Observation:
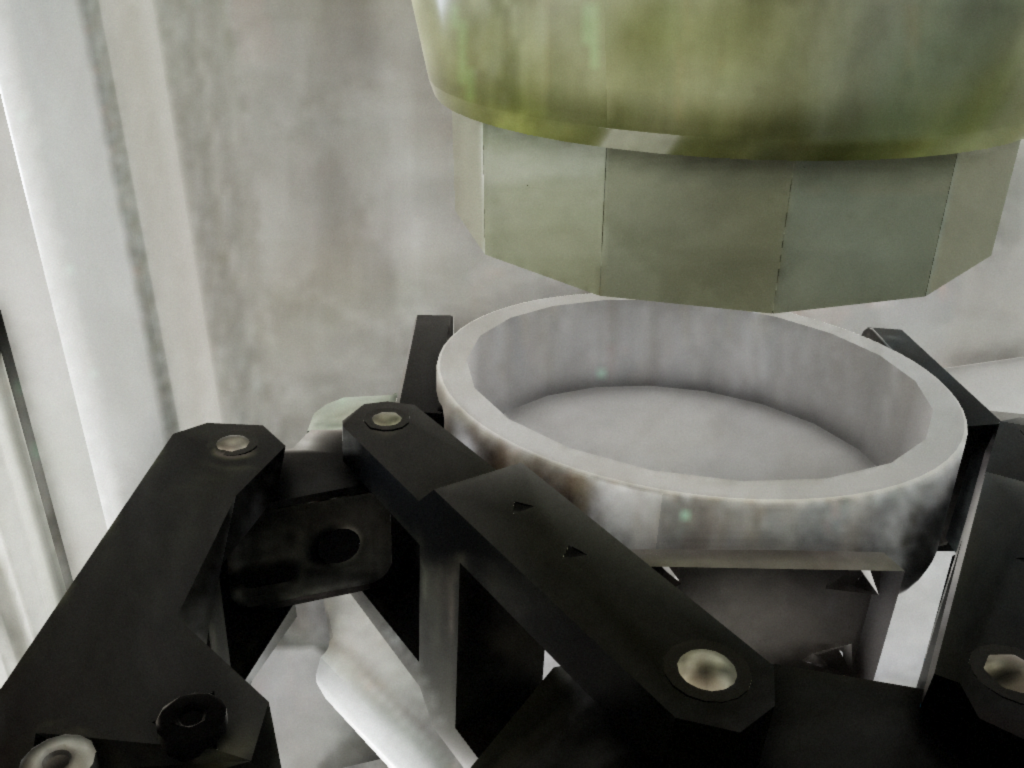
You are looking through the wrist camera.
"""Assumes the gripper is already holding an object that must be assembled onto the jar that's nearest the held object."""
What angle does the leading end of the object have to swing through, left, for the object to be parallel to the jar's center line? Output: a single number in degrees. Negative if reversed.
1

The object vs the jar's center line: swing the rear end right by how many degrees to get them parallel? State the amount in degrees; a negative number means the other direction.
1

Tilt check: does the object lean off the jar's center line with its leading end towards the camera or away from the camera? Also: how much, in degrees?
6° away

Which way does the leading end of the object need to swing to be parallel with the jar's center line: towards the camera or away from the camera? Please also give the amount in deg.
6° towards
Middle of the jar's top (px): [709, 212]
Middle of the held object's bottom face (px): [691, 369]
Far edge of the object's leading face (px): [699, 295]
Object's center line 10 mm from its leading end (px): [683, 430]
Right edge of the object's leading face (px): [964, 403]
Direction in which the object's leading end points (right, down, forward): [0.05, -0.92, -0.39]
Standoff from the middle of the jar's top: 24 mm
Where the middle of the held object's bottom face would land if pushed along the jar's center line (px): [709, 212]
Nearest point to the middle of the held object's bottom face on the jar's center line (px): [692, 369]
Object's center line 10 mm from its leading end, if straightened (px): [685, 428]
